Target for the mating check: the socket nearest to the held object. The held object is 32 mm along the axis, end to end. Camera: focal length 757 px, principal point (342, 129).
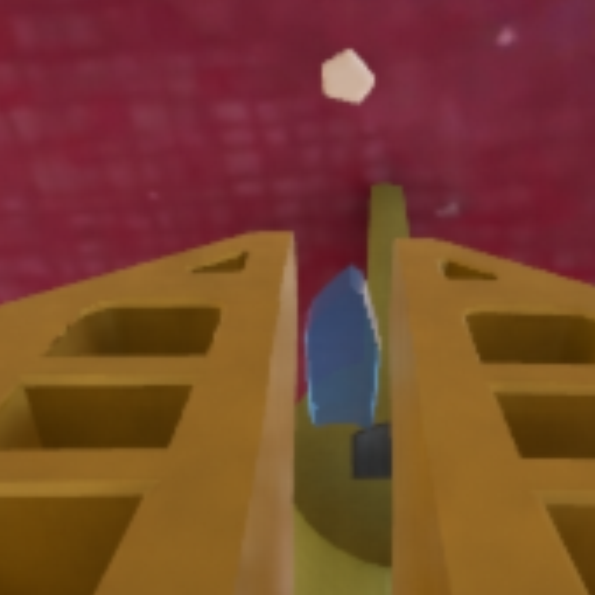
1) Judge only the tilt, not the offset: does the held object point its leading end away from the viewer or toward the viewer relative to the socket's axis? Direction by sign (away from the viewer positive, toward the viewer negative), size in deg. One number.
+18
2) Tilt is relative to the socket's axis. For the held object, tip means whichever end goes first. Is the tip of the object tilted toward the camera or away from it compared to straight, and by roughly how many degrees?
Away from the camera, 18°
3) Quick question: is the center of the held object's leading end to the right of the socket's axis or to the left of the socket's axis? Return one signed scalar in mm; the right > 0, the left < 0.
-8.4
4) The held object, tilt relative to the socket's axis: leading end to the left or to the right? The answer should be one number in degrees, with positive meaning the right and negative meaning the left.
-1
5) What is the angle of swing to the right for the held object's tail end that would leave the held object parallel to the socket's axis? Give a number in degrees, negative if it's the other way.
-1
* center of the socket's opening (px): (405, 448)
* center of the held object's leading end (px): (342, 416)
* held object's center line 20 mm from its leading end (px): (343, 338)
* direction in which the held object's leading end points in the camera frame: [-0.01, 0.70, 0.71]
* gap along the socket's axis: 5.5 mm
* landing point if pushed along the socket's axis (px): (342, 445)
